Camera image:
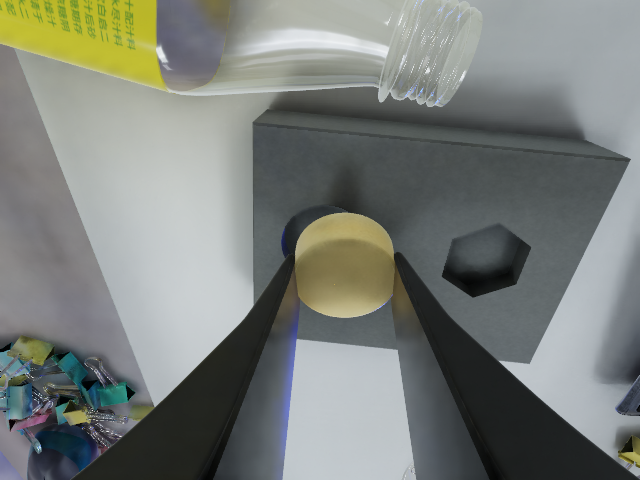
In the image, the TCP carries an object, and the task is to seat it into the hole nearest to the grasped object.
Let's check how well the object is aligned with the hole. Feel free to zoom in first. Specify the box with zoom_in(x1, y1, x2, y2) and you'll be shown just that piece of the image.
zoom_in(200, 110, 440, 350)
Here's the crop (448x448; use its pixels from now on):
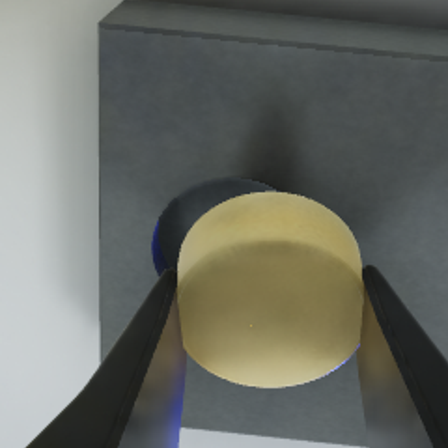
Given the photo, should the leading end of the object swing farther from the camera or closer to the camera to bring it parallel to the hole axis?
Farther
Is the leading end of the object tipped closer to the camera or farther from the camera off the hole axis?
Closer
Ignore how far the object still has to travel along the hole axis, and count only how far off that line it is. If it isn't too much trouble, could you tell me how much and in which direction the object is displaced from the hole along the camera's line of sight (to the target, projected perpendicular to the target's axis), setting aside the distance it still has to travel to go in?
6.8 mm toward the camera
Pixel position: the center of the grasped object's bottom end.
[268, 268]
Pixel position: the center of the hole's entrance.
[233, 253]
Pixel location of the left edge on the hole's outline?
[151, 248]
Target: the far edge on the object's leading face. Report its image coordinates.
[263, 335]
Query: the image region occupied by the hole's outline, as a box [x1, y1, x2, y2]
[151, 178, 315, 321]
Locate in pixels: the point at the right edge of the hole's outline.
[315, 258]
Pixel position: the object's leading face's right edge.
[359, 272]
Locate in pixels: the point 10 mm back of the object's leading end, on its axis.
[269, 305]
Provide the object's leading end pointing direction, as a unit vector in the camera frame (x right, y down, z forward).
[0.04, -0.58, 0.82]
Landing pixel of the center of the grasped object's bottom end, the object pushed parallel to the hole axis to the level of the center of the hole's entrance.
[269, 225]
